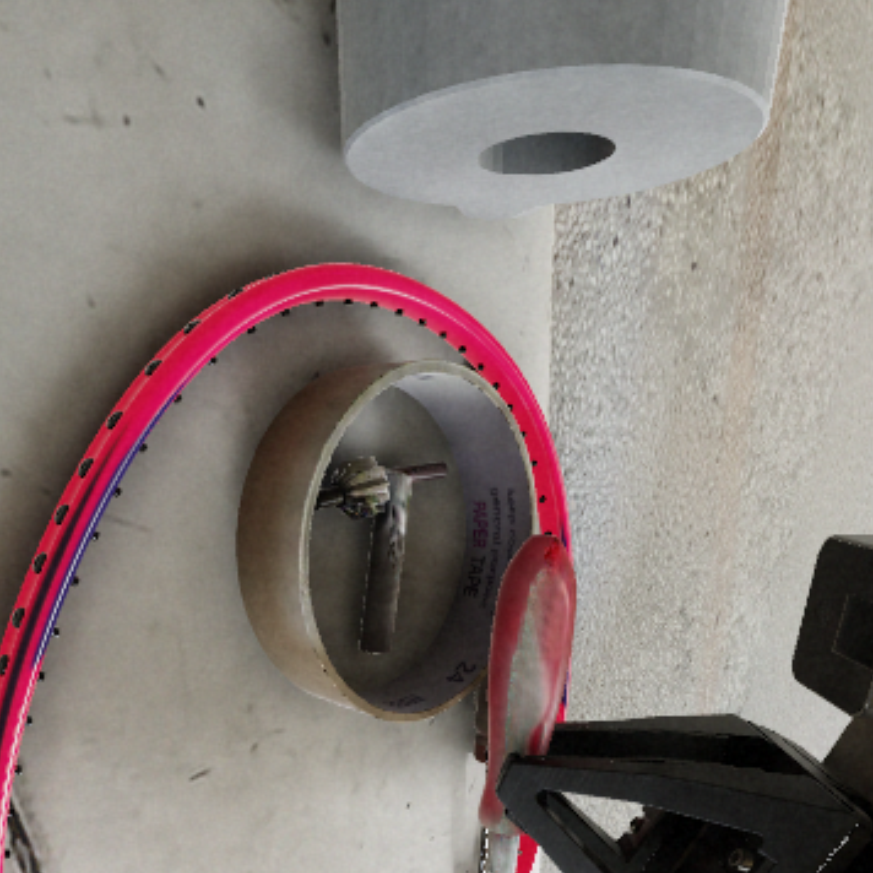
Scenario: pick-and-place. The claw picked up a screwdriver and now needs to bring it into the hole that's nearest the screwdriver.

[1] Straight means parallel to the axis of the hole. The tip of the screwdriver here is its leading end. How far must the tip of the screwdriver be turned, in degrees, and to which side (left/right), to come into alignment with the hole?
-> 3.4 degrees, left

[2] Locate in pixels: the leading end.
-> [544, 534]

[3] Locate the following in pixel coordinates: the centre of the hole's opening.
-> [545, 155]

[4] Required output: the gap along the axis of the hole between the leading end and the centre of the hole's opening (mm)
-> 69.2 mm

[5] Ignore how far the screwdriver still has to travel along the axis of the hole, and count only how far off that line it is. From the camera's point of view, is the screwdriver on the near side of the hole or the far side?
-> The far side.

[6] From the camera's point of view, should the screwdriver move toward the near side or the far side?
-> Toward the near side.

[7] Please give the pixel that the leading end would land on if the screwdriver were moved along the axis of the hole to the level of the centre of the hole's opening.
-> [570, 166]

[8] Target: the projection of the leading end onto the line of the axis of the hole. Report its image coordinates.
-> [522, 539]
